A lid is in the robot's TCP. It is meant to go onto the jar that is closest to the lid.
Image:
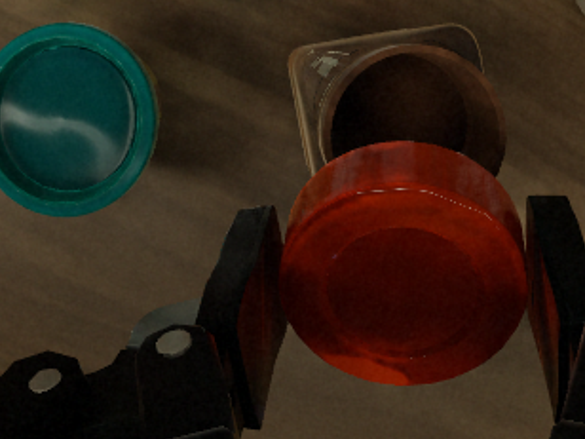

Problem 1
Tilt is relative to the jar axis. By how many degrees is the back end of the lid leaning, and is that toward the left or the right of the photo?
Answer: 10°, toward the left.

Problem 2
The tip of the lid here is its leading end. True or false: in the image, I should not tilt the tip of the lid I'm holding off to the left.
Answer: False

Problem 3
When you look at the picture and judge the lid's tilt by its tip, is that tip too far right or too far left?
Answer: The tip is too far right.

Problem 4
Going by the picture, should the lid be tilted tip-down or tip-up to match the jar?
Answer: tip-down

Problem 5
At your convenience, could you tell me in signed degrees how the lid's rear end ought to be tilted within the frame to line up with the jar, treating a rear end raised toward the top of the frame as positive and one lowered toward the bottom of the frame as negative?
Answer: +18°

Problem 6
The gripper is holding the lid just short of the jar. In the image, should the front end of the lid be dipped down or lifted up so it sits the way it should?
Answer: down

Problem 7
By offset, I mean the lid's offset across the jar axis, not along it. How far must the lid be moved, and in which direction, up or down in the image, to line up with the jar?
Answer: 19 mm up

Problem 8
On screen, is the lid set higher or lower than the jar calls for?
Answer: lower

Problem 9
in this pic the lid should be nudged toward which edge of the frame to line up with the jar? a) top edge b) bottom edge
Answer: a

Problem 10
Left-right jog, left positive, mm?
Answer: -5 mm

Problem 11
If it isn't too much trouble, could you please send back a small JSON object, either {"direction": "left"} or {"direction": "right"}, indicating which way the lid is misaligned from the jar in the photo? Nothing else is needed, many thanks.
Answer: {"direction": "left"}

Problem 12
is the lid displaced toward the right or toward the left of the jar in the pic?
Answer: toward the left
